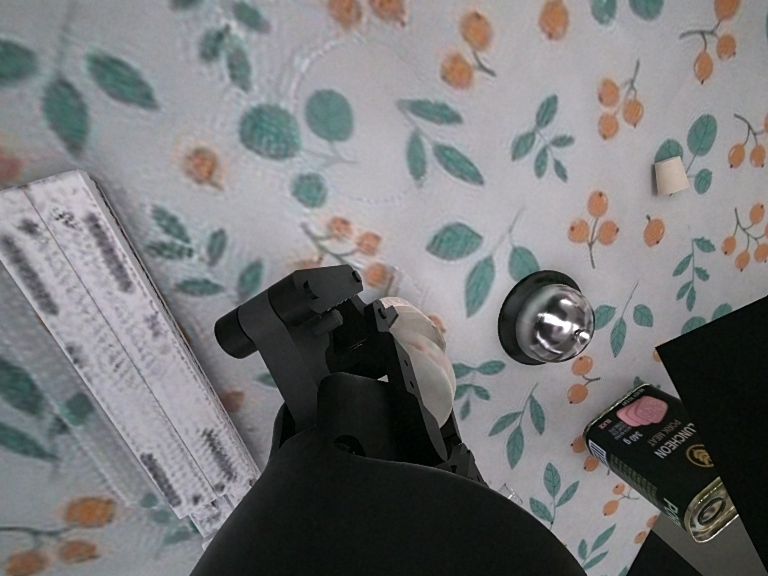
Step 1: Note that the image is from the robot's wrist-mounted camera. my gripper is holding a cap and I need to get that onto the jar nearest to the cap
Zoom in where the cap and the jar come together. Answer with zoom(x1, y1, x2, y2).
zoom(270, 220, 520, 470)
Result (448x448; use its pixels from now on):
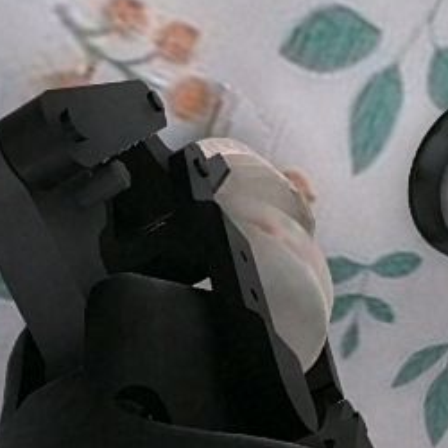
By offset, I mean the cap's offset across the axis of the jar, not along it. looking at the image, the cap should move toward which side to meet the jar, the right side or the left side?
the right side
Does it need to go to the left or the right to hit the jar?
right
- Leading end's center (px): (234, 281)
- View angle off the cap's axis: 37°
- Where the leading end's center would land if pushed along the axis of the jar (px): (206, 236)
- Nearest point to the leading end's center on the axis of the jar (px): (285, 283)
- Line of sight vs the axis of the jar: 31°
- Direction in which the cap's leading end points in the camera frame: [0.30, -0.32, 0.90]
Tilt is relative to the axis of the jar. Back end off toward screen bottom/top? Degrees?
Toward screen bottom, 6°
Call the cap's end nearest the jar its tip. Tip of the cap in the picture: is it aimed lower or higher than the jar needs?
higher
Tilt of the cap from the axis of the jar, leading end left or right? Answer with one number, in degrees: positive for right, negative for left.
32
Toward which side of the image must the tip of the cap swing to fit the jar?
Left
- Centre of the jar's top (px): (250, 239)
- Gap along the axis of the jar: 31.5 mm
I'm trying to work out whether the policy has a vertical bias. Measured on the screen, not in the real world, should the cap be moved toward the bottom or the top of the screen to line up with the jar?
Bottom
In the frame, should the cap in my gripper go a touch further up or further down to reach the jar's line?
down
